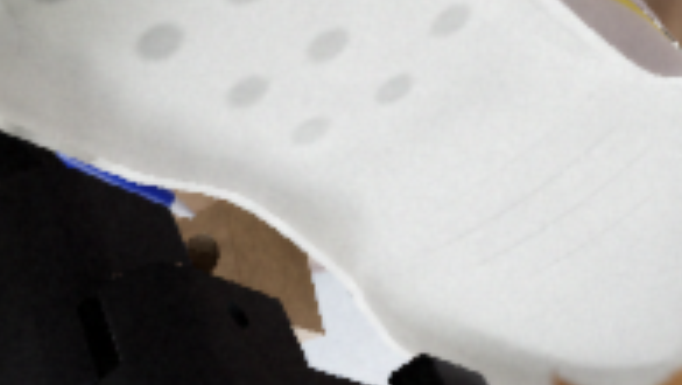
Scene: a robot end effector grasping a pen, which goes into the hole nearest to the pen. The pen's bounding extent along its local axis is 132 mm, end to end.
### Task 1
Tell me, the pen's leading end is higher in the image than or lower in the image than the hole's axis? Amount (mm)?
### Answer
Higher, 7.5 mm
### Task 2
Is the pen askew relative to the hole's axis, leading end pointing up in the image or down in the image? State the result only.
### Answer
Down
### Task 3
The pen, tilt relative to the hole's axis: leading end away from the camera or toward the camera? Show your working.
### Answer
If it were straight, the pen would be seen about 35° from end-on
It's seen about 49° from end-on
Its rear end leans 49 - 35 = 14° away from the camera, so its leading end points toward the camera
Final answer: Toward
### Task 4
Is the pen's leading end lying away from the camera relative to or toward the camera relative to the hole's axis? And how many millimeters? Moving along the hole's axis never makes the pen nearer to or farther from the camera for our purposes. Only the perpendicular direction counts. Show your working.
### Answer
Leading end at (192, 215), hole at (199, 256)
Gap along the axis ≈ 15.6 mm
Pushed straight in, it lands at (231, 229)
Its miss has a component of 21.4 px toward the camera
Scale that way ≈ 3.85 px/mm
Offset = 21.4 / 3.85 = 5.6 mm
Final answer: Toward, 5.6 mm
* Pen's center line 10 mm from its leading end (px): (159, 196)
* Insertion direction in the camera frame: [0.54, 0.28, 0.79]
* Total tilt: 15°
